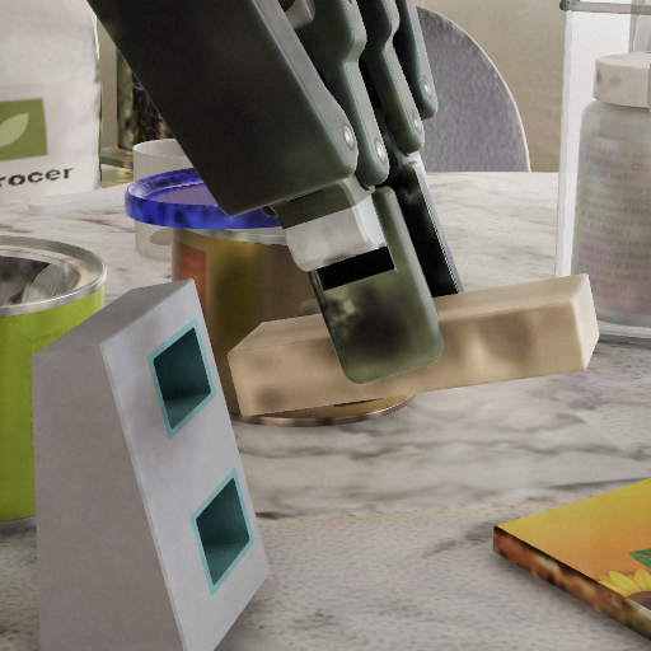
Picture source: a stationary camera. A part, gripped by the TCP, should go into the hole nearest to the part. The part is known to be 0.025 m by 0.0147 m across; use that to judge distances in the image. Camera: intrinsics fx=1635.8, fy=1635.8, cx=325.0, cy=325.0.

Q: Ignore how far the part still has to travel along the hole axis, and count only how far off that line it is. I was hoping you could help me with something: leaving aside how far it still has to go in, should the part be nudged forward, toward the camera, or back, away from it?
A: back
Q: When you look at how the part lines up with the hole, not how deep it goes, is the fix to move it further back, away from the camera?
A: Yes
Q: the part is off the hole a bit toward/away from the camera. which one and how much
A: toward, 3.0 mm
